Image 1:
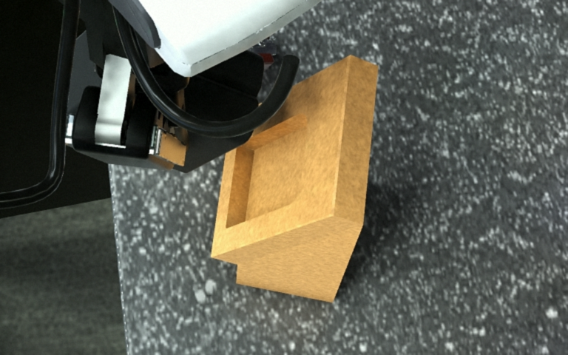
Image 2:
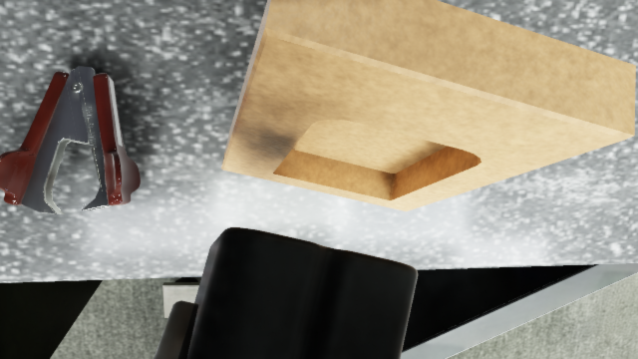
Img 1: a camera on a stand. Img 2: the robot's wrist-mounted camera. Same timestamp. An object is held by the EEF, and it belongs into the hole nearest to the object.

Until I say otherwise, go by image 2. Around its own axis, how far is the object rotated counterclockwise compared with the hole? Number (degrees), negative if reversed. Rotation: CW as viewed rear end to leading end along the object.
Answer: 0
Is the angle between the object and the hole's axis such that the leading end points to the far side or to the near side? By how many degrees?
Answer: near side, 1 degree
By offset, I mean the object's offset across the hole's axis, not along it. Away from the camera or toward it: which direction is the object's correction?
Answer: Away from the camera.
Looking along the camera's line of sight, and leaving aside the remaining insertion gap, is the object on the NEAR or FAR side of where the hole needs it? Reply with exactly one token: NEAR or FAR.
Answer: NEAR
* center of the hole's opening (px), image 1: [265, 170]
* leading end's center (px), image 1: [226, 115]
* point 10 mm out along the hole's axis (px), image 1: [247, 164]
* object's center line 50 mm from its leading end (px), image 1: [124, 78]
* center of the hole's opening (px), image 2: [364, 167]
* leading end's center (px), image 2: [299, 252]
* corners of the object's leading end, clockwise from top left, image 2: [227, 220], [432, 267], [341, 270], [211, 241]
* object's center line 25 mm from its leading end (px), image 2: [278, 354]
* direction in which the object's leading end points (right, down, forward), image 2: [0.19, -0.95, 0.23]
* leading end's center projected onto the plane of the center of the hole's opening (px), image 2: [318, 146]
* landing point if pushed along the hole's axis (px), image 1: [280, 133]
